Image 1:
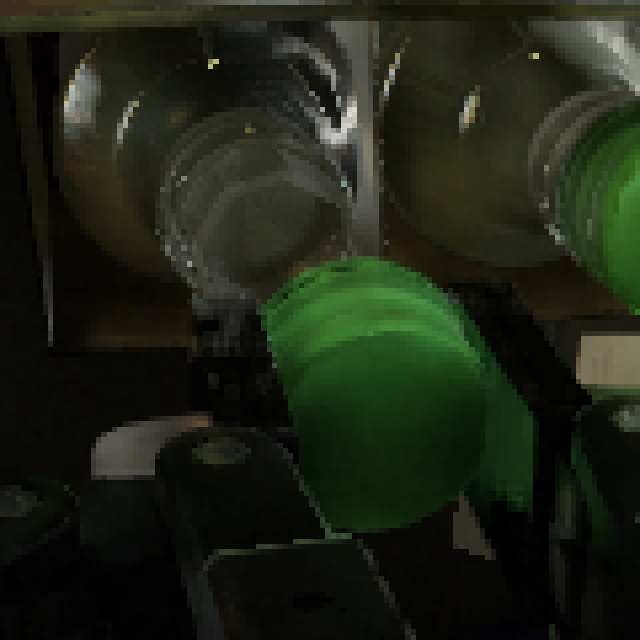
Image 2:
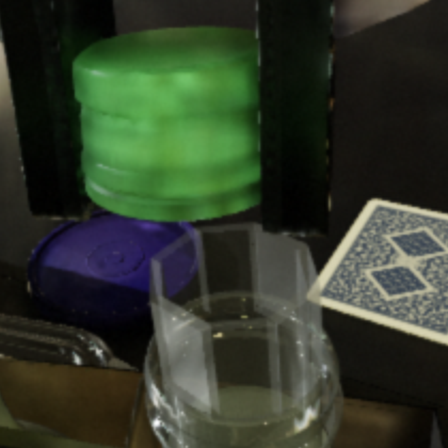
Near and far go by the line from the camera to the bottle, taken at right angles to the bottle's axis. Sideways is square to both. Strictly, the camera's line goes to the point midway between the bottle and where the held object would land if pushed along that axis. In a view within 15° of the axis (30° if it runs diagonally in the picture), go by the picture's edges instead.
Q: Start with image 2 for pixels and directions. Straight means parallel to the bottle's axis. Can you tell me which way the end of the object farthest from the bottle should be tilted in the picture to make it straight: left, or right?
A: Left
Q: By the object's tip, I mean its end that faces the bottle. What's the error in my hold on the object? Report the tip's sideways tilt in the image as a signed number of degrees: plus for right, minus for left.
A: -3°
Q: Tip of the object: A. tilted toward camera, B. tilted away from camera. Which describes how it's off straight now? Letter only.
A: A
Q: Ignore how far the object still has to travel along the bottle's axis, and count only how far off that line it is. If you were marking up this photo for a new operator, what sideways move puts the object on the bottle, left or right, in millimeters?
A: Right, 5 mm
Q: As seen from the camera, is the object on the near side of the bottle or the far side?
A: far
